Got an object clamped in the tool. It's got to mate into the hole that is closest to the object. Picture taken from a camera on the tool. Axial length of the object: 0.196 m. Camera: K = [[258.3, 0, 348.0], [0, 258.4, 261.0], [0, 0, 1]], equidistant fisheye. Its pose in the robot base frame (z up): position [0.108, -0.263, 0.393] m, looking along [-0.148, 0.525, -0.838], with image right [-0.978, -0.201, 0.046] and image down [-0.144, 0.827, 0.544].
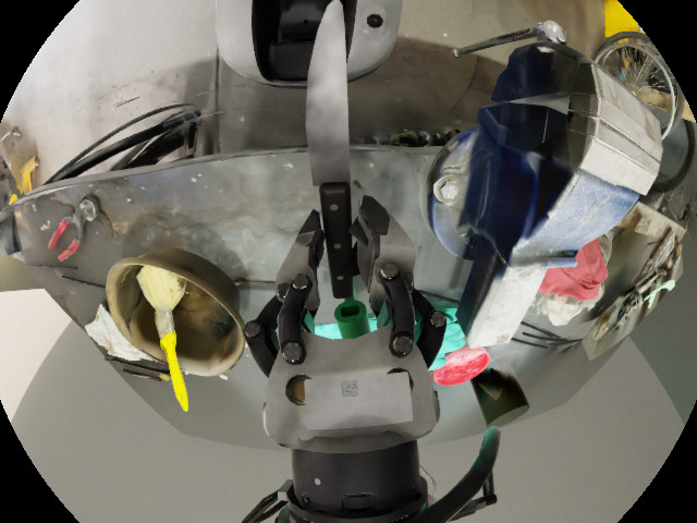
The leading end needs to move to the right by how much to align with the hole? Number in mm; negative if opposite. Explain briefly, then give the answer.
Leading end at [343, 294], hole at [349, 310]
Gap along the axis ≈ 28.2 mm
Pushed straight in, it lands at [349, 317]
Its miss has a component of 1.8 px to the left
Scale that way ≈ 1.11 px/mm
Offset = 1.8 / 1.11 = 1.6 mm
So: 1.6
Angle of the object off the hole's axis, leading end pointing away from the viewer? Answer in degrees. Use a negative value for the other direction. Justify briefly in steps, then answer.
If it were straight, the object would be seen about 50° from end-on
It's seen about 34° from end-on
Its tail end leans 50 - 34 = 16° toward the viewer, so its leading end points away from the viewer
So: 16
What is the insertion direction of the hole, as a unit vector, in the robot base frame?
[-0.39, 0.92, 0.00]
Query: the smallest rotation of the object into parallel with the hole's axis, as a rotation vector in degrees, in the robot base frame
[14, 6, 9]
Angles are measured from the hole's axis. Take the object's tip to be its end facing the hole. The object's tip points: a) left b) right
a
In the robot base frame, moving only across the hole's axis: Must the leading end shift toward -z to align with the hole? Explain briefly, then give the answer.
Move to the right ≈ 1.7 mm, along [-0.91, -0.39, -0.14]
Move away from the viewer ≈ 8.4 mm, along [0.13, 0.05, -0.99]
z: 1.7 × -0.14 + 8.4 × -0.99 = -8.6 mm
So: yes
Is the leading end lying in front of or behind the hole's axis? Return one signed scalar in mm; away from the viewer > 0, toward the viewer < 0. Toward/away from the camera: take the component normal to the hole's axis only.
-8.4
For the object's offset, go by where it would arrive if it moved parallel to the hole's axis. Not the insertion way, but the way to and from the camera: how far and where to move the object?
8.4 mm farther from the camera
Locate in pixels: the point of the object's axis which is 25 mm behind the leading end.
[341, 275]
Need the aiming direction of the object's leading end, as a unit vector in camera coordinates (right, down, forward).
[0.03, 0.66, 0.75]
